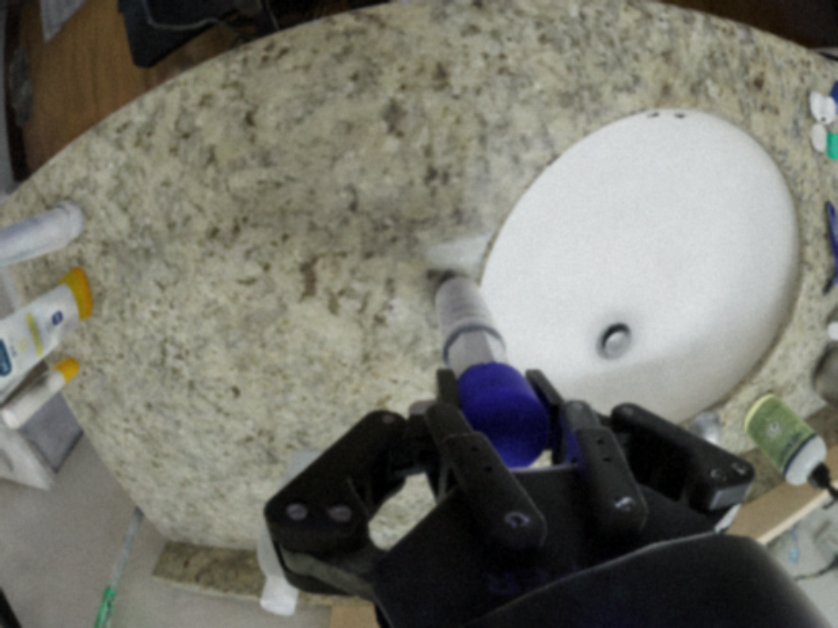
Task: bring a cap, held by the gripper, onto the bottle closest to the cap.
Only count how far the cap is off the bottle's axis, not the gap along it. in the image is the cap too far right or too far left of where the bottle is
too far right
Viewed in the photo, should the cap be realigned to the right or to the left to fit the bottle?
Left
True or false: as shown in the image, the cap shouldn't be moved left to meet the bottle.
False
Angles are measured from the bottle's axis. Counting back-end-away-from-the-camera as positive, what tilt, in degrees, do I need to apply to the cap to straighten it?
11 degrees
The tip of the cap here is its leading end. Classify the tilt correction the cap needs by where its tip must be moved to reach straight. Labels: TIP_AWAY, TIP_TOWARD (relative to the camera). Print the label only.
TIP_TOWARD
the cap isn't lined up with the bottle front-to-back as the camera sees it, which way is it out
forward, toward the camera
